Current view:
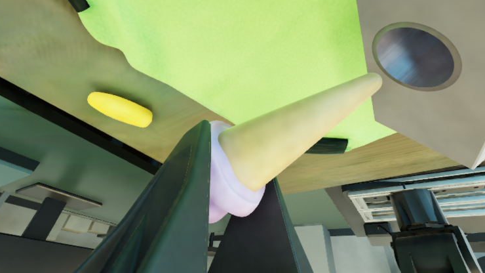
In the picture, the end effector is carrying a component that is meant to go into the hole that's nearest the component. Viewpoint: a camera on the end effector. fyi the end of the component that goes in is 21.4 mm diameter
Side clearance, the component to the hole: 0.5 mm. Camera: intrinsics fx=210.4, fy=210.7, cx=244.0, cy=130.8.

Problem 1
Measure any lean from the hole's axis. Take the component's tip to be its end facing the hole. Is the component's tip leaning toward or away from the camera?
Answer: It's leaning toward the camera.
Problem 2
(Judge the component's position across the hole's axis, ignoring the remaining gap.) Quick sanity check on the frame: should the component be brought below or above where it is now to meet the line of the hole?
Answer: Below
